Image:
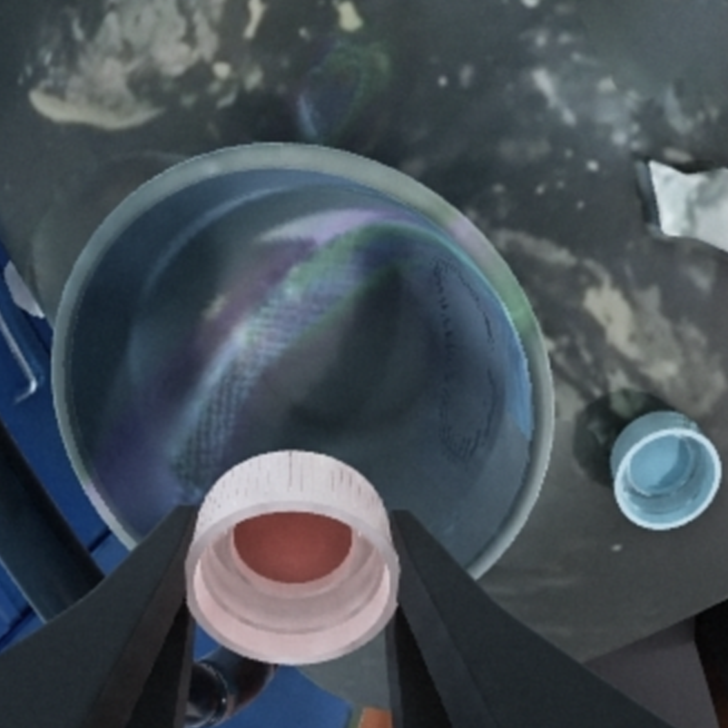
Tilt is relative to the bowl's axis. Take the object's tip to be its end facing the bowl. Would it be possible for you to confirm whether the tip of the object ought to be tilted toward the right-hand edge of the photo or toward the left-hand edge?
It ought to be tilted toward the right-hand edge.
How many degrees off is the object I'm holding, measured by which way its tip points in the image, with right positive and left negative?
-15°
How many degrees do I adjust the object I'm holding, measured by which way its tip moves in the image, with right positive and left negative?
15°
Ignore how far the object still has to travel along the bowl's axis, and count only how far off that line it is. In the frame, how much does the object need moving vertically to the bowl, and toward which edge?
5 mm, toward the top edge
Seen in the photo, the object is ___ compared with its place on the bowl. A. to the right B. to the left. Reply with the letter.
A
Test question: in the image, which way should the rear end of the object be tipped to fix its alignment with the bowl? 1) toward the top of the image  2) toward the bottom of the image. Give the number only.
1
